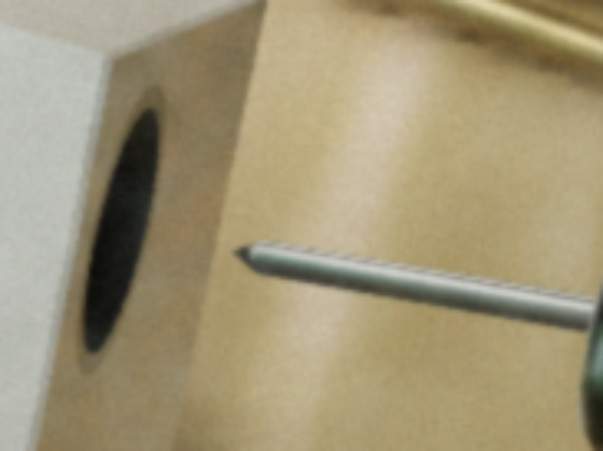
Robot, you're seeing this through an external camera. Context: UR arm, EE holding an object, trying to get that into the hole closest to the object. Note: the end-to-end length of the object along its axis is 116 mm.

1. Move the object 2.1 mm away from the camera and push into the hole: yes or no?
No. Swing the object's tail end 7 degrees down in the image and 8 degrees away from the camera, pivoting on its leading end. Then make that move, and guide it straight in.

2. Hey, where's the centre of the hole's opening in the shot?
(121, 231)

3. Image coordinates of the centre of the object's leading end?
(230, 252)

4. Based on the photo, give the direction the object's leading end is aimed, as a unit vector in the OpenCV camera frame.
[-0.86, -0.16, 0.49]

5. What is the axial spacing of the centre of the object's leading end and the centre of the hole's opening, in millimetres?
8.8 mm

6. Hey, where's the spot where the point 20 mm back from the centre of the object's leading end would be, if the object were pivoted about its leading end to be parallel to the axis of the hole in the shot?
(504, 336)

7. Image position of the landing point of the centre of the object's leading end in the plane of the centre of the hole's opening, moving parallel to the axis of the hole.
(116, 217)

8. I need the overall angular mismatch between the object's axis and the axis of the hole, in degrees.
10 degrees

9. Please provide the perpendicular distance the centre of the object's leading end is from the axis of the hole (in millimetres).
2.3 mm
